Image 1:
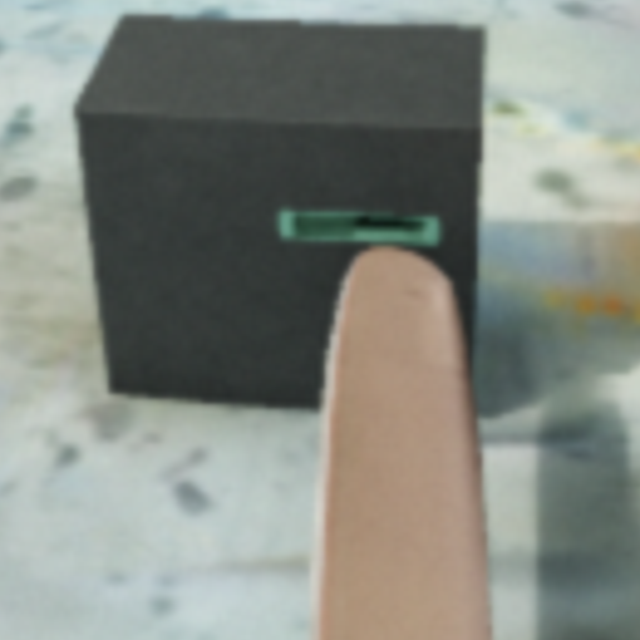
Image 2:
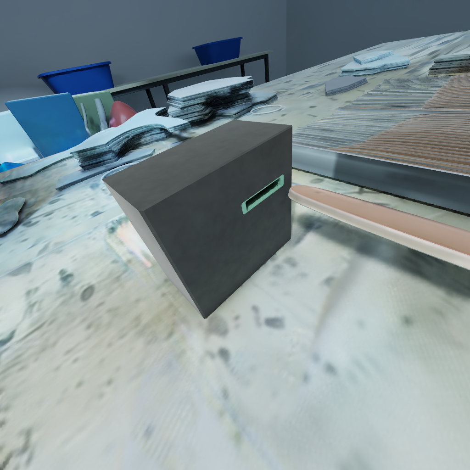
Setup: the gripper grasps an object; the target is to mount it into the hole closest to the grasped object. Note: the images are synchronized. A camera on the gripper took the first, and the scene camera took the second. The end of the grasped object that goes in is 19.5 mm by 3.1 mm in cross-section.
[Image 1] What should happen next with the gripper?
Swing the object's rear end 5° left and 4° to the near side, pivoting on its leading end. Twist it 21° counterclockwise, as seen from its rear end. Shift the object 7 mm left and 1 mm to the far side. Then push it straight in.
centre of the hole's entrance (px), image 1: (359, 227)
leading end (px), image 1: (400, 258)
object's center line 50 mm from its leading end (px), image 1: (403, 517)
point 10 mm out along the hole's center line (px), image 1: (352, 266)
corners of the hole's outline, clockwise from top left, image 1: (292, 213), (426, 219), (425, 241), (292, 235)
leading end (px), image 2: (292, 189)
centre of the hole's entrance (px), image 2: (264, 193)
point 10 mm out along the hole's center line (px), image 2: (285, 201)
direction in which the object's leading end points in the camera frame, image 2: [-0.75, -0.41, 0.52]
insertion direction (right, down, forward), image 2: [-0.68, -0.41, 0.61]
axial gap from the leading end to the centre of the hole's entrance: 8 mm
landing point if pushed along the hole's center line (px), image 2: (275, 184)
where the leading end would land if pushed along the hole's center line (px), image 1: (404, 227)
